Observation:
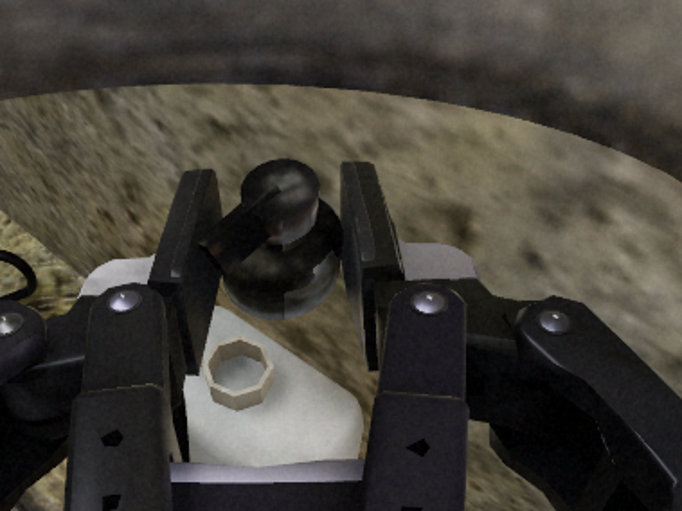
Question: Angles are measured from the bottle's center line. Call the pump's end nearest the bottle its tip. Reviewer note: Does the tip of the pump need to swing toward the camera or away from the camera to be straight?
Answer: The tip needs to swing 10° toward the camera.
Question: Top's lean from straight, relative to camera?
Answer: 10° toward the camera.
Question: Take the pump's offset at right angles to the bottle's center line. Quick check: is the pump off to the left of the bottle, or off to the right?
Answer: It's off to the right.
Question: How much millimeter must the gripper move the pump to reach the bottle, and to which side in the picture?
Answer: 12.7 mm to the left
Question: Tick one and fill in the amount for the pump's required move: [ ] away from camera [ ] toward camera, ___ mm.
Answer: Away from camera, 7.5 mm
